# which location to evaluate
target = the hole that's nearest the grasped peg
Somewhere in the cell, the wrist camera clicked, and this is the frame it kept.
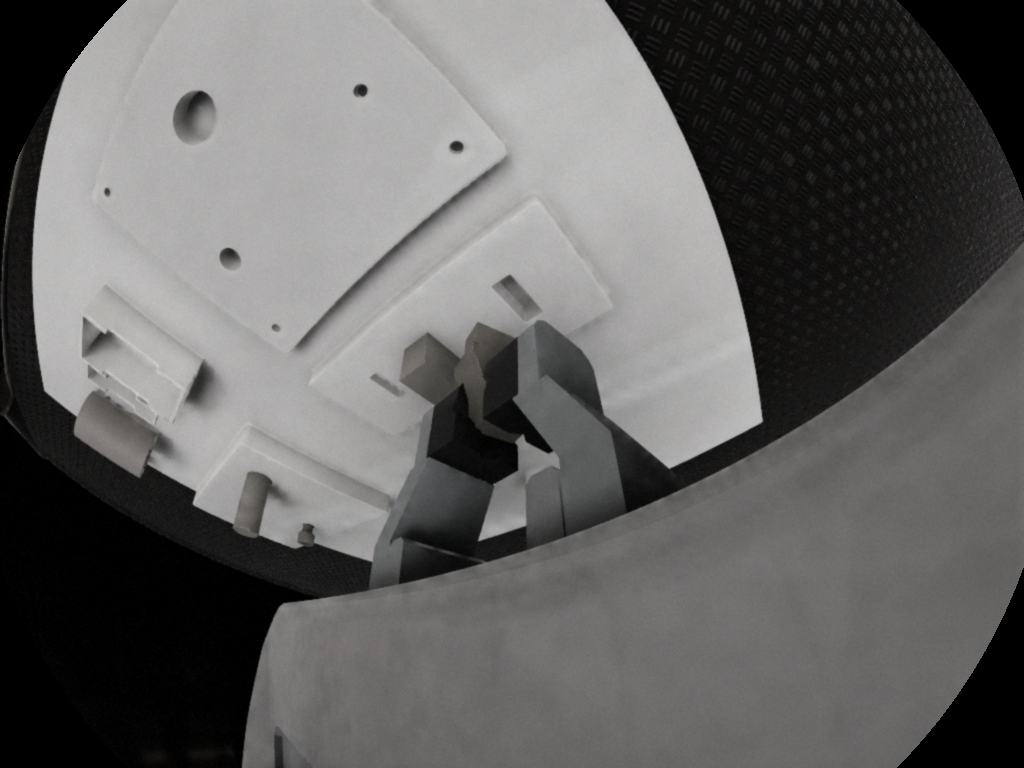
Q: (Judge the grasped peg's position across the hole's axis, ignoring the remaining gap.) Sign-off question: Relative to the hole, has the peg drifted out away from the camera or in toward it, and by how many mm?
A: In toward the camera, 8.7 mm
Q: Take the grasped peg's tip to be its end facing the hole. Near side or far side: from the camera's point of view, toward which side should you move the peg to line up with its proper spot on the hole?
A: Far side
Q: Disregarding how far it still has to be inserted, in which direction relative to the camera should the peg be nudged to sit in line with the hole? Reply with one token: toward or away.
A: away
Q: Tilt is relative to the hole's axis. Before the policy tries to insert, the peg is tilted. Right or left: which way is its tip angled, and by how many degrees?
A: Right, 4 degrees
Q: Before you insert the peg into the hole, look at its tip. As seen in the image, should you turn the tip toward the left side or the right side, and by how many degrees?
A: The left side, 4 degrees
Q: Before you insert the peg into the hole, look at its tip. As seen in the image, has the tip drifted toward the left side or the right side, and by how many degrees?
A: The right side, 4 degrees
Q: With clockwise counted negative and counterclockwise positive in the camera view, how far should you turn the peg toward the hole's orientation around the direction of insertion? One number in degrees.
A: -24°
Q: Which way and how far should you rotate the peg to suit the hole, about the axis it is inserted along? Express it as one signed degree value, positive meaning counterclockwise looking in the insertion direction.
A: -24°
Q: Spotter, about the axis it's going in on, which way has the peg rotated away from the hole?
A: Counterclockwise
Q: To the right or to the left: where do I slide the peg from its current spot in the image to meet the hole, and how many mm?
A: To the right, 5.9 mm
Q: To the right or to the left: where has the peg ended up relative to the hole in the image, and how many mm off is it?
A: To the left, 5.9 mm
